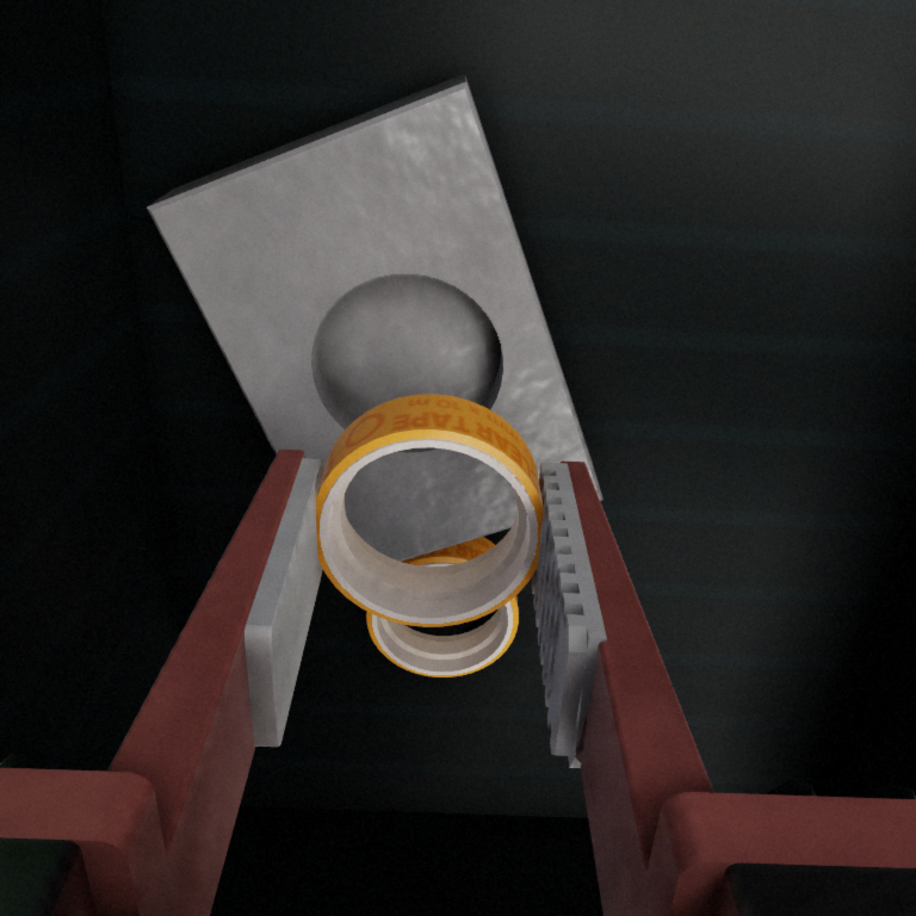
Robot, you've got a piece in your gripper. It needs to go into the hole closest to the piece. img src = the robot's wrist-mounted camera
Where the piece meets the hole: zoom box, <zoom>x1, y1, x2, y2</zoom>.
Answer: <zoom>270, 210, 760, 700</zoom>
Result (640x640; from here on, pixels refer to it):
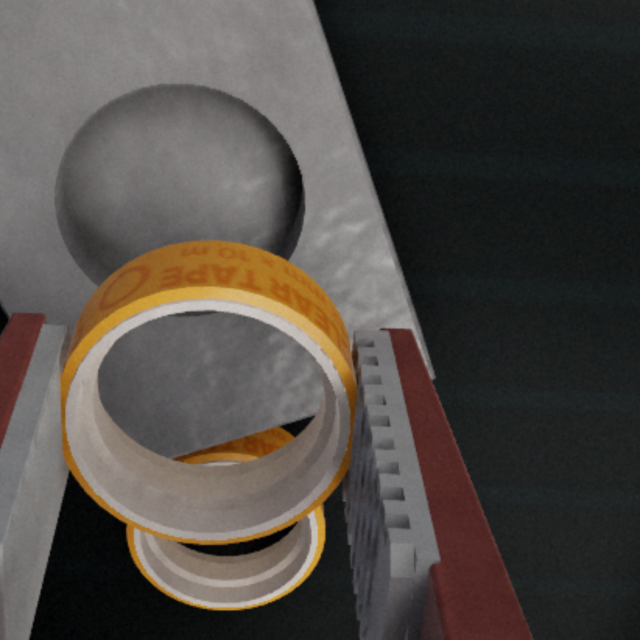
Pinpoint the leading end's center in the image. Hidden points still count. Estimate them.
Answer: (211, 366)
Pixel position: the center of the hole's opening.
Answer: (180, 206)
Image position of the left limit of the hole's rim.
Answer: (54, 195)
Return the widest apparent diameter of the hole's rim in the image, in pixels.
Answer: 251
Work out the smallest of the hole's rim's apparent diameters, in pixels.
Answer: 231
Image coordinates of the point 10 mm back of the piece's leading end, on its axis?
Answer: (208, 410)
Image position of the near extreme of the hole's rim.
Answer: (189, 83)
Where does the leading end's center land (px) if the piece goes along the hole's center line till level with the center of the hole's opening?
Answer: (216, 260)
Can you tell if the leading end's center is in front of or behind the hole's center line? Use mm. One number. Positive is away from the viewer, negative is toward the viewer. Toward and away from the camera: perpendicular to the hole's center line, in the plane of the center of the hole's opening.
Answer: 8
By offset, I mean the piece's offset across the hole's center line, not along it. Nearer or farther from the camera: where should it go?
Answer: nearer
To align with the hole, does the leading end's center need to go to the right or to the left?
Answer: left
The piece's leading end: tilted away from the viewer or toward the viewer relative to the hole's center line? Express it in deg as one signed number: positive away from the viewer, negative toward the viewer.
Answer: 0.1
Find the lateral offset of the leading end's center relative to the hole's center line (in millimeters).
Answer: 10
